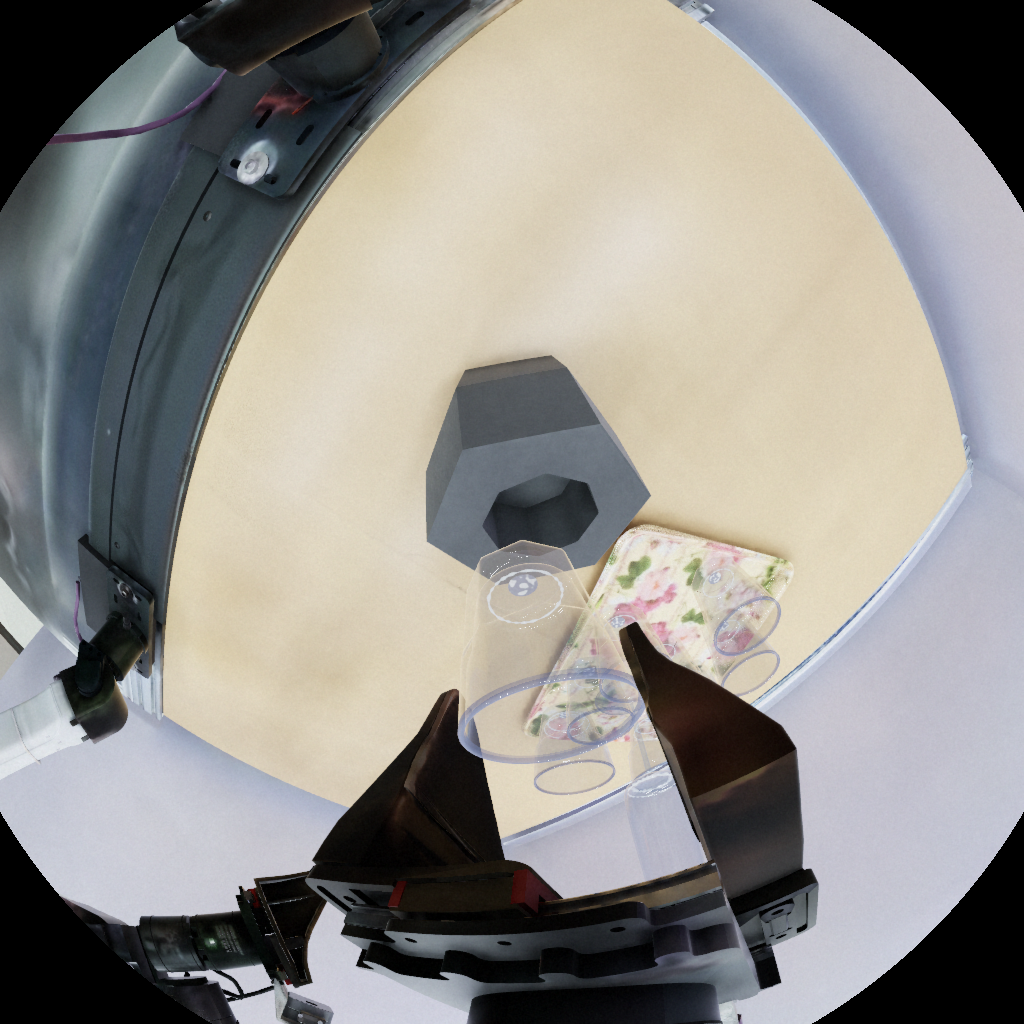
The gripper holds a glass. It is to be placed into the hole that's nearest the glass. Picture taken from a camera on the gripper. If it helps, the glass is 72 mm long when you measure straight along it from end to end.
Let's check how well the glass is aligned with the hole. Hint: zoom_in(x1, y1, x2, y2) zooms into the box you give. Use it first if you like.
zoom_in(330, 380, 720, 770)
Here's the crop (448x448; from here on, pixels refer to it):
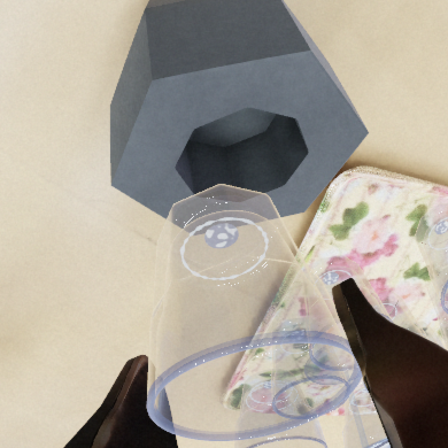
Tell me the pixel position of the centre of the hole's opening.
(243, 159)
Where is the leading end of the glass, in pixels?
(220, 231)
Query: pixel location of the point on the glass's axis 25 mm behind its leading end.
(231, 280)
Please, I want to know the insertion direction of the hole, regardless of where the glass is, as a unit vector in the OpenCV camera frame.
[-0.16, -0.71, 0.69]
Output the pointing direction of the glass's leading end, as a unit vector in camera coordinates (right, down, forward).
[-0.13, -0.55, 0.82]
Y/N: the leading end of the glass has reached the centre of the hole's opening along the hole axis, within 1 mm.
no
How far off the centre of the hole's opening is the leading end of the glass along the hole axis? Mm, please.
31.7 mm
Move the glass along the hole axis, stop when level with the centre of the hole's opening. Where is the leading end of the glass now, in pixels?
(207, 171)
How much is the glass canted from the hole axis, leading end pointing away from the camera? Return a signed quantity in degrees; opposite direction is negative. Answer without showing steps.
12
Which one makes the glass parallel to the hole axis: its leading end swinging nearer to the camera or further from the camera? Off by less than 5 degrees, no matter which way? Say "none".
nearer
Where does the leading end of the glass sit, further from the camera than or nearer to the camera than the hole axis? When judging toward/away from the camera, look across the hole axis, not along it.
further
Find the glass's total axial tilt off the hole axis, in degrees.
12
